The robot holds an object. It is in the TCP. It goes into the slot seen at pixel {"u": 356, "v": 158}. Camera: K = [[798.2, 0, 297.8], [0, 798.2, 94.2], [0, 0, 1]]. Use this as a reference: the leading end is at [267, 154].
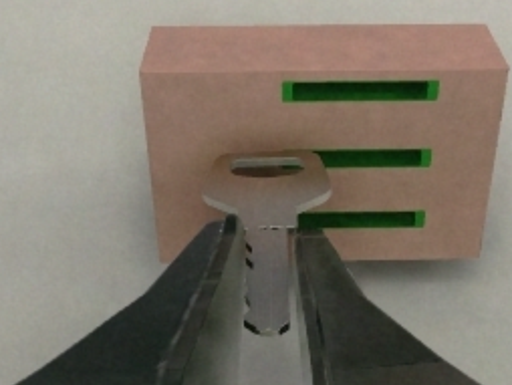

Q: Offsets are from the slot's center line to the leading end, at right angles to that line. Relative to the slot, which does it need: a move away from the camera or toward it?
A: away
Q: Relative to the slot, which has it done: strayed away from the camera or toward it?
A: toward
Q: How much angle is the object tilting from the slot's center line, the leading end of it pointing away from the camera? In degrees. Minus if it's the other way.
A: +1
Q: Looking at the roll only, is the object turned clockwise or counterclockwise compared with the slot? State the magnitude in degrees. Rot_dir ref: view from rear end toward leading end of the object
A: 1° counterclockwise
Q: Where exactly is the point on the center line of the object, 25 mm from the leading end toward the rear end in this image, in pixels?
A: [266, 230]
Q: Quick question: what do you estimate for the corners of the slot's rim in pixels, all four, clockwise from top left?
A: [292, 151], [422, 149], [420, 166], [292, 167]
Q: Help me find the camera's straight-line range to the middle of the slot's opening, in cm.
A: 17.3 cm
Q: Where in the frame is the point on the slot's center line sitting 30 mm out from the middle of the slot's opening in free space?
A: [372, 252]
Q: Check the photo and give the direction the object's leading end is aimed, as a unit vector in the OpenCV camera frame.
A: [-0.03, -0.48, 0.88]
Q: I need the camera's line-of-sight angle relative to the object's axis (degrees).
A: 33
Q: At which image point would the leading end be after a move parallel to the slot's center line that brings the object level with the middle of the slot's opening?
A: [267, 147]
